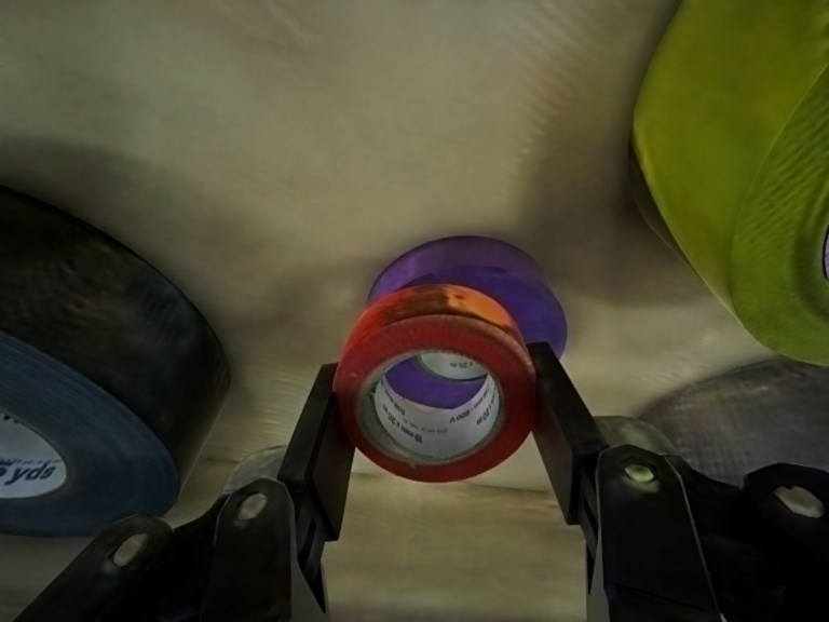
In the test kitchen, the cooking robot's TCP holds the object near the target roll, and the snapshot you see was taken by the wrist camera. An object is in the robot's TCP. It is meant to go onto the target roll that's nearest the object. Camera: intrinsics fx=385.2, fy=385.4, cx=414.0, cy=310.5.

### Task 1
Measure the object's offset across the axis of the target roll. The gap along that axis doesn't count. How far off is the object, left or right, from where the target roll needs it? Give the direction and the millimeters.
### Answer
9.9 mm left
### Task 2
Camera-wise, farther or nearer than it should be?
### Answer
Nearer
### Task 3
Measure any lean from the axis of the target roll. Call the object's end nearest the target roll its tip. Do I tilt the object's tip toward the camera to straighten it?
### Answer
Yes.
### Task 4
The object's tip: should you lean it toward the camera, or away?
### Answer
toward
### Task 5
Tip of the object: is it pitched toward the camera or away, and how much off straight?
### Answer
Away, 13°
